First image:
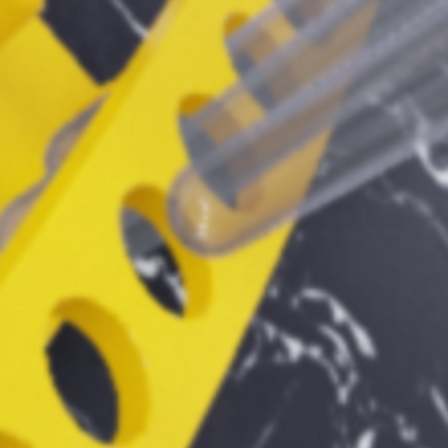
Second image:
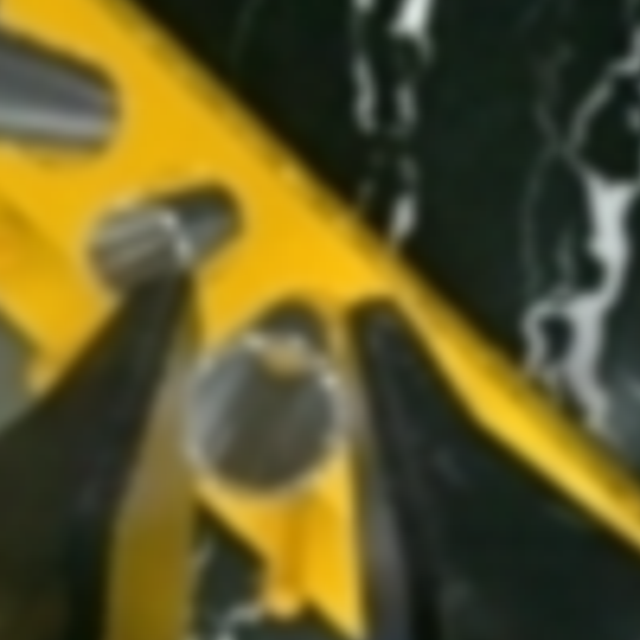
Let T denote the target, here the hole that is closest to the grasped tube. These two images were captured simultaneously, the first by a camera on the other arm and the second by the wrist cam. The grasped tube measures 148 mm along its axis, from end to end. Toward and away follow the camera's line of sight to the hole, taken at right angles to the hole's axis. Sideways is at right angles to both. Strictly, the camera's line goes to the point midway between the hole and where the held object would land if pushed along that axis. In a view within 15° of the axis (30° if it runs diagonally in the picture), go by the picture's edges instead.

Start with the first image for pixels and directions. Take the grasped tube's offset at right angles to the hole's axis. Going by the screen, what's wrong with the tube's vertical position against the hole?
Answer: It's high

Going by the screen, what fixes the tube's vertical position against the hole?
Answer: Bring it lower

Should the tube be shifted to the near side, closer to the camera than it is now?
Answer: Yes

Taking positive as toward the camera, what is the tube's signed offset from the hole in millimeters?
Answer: -3 mm

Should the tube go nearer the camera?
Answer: Yes

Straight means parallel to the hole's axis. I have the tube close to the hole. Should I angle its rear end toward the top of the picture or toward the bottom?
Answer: Top

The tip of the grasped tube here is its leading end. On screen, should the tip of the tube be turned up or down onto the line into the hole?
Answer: down

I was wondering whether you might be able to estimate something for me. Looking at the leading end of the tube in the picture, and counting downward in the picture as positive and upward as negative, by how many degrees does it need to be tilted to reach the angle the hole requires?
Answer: +4°

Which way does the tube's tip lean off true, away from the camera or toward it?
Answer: Toward

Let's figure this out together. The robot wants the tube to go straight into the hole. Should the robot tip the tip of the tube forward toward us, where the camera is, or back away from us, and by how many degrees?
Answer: Back away from us, 3 degrees.

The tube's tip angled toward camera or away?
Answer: toward
